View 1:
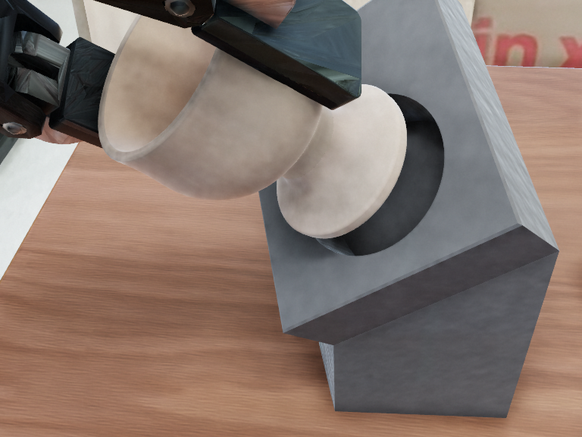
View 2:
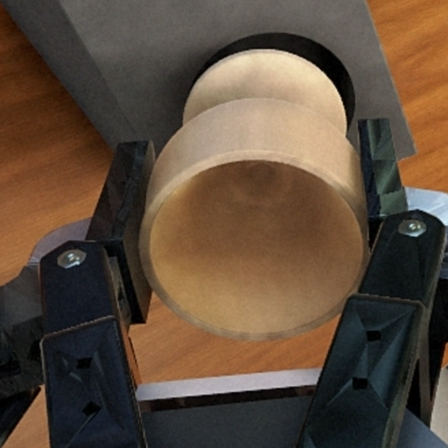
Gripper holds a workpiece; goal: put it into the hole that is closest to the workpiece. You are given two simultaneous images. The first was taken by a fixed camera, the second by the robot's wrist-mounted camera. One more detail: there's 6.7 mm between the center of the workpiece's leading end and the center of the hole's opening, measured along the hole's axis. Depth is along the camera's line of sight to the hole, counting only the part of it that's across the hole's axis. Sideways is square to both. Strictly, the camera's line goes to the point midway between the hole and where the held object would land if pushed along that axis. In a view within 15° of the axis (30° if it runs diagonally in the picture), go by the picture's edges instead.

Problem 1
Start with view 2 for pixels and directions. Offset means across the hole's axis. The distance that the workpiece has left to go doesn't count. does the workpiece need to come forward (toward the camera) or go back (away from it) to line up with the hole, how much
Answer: back, 0.8 mm

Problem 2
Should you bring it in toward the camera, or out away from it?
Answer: Out away from it

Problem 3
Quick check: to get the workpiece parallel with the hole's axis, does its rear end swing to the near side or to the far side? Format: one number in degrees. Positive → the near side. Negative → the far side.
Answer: -5

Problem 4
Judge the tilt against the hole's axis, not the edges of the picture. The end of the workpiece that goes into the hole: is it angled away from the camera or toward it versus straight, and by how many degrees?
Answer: Away from the camera, 5°

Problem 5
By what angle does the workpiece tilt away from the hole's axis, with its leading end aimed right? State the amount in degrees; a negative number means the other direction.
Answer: 6
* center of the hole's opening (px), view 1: (366, 172)
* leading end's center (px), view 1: (344, 164)
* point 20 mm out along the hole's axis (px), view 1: (320, 146)
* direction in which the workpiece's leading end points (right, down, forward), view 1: [0.71, 0.33, 0.62]
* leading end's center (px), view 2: (265, 121)
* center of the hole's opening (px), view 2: (272, 108)
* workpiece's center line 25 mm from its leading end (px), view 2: (262, 170)
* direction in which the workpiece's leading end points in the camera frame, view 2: [-0.04, -0.47, 0.88]
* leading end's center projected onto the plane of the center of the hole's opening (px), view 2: (263, 107)
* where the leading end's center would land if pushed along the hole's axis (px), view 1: (358, 172)

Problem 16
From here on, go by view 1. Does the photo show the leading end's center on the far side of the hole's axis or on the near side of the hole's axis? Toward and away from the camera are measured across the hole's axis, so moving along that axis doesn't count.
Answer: far side

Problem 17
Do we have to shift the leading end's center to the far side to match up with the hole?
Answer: no
